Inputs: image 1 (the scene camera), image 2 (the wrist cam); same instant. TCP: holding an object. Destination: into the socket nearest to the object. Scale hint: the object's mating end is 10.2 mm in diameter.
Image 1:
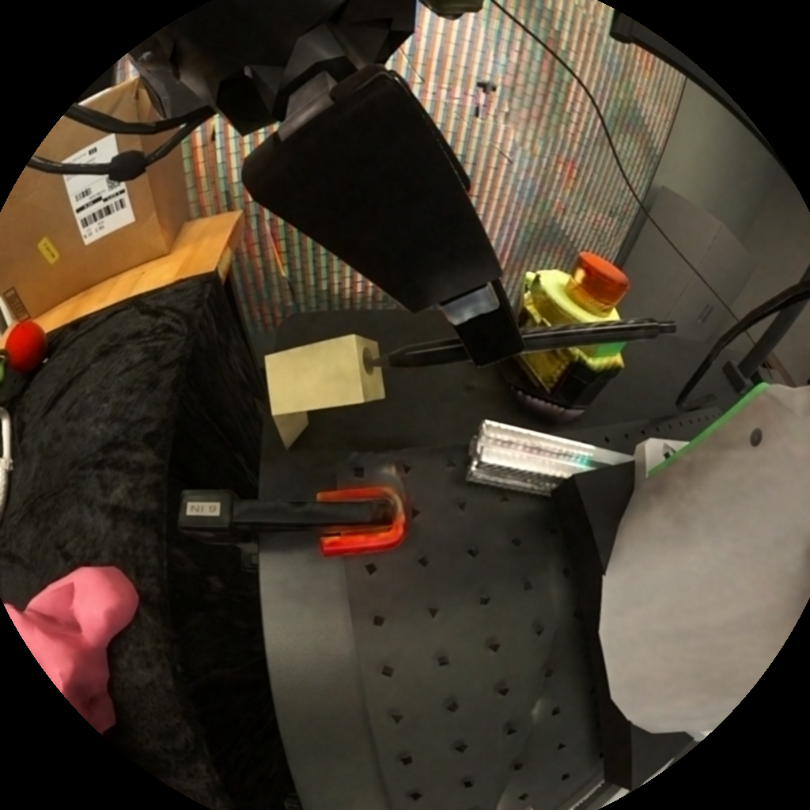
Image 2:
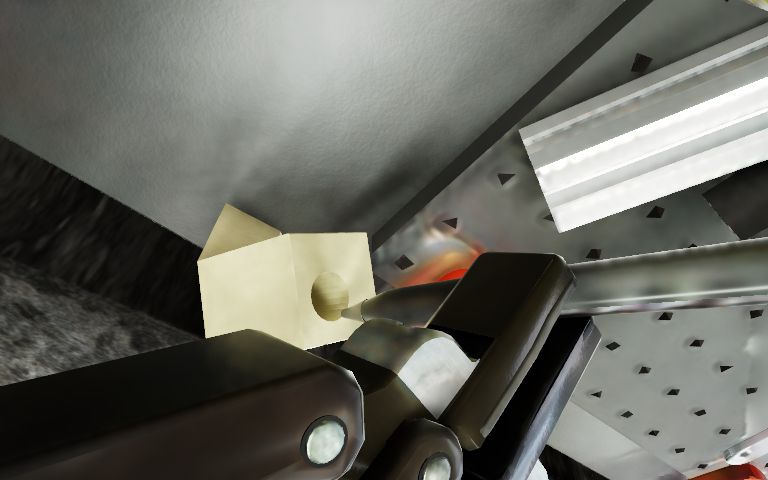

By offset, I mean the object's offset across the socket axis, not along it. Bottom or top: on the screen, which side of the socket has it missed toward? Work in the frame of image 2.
bottom
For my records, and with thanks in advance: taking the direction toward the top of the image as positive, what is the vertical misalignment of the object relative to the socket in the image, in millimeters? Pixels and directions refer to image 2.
-5.3 mm
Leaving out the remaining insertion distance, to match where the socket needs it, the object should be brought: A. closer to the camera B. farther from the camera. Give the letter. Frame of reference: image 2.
A
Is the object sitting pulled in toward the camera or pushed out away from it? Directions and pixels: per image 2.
Pushed out away from the camera, 2.0 mm.
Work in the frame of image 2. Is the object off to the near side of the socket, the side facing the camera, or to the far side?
far
